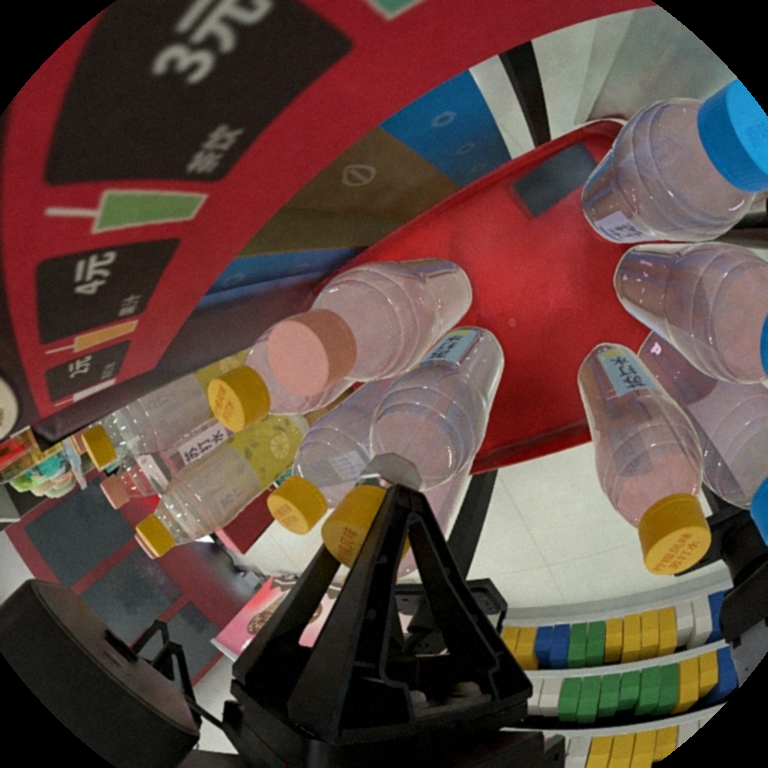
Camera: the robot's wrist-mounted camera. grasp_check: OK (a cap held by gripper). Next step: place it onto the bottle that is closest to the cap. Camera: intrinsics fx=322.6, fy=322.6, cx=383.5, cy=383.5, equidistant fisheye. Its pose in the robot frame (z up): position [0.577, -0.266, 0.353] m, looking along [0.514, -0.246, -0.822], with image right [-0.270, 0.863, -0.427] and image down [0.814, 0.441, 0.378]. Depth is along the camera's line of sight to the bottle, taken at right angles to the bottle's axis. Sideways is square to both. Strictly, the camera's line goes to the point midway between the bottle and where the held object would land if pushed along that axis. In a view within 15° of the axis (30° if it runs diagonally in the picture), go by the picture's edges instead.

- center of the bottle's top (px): [380, 497]
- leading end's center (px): [380, 517]
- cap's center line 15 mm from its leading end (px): [361, 544]
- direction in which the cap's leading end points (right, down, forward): [0.44, -0.36, 0.82]
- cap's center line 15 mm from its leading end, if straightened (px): [361, 545]
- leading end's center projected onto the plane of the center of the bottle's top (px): [392, 499]
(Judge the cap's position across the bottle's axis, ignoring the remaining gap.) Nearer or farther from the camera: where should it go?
farther
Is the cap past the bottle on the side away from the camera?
No
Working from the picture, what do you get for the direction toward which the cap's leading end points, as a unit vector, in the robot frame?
[0.01, 0.02, -1.00]
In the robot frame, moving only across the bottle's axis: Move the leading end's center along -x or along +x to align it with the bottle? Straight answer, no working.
+x
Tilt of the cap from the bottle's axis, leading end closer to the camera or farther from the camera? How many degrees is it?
farther, 0.7°
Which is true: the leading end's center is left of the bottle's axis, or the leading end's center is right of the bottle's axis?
right
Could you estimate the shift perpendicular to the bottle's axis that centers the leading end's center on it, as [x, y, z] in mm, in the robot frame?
[3.1, -4.7, 0.0]
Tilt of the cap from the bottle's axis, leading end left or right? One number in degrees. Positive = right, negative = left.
1.0
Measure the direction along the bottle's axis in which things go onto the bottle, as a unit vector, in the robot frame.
[0.00, 0.00, -1.00]
